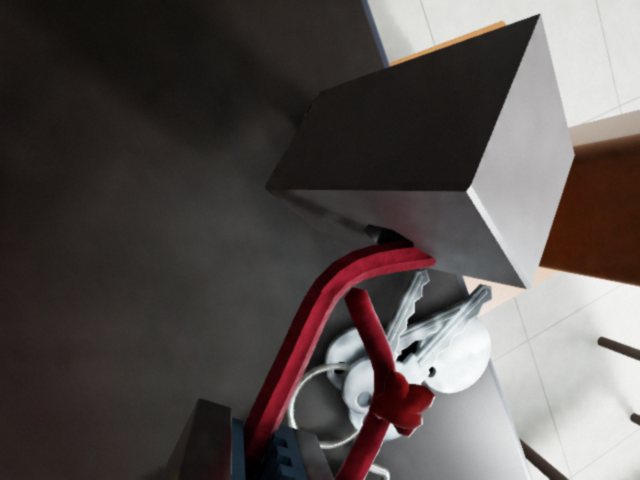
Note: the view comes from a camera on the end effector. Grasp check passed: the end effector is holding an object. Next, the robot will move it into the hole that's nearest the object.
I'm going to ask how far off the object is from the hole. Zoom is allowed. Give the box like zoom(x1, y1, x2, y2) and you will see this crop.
zoom(150, 120, 500, 470)
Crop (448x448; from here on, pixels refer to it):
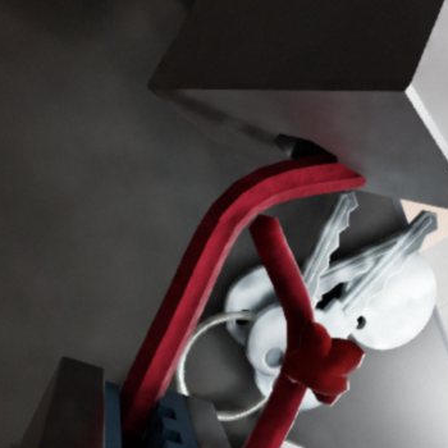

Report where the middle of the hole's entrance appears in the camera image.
(306, 152)

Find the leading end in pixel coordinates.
(229, 204)

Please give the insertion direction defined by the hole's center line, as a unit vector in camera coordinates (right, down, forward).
[0.44, -0.87, 0.23]

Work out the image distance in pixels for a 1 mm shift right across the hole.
7.1

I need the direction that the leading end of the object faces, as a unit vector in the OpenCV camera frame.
[0.43, -0.89, 0.14]

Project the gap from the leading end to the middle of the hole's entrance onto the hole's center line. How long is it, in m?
0.0117 m

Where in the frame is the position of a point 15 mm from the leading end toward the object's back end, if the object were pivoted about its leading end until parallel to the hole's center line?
(179, 307)

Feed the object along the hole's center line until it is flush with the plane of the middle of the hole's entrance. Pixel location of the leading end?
(264, 132)

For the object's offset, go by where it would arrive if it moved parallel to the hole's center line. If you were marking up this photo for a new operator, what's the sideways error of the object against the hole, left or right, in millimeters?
Left, 6.6 mm

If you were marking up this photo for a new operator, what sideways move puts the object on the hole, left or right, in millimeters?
Right, 6.6 mm

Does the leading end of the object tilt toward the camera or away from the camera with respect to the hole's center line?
Toward

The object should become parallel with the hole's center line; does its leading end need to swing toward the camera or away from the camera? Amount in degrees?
5 deg away
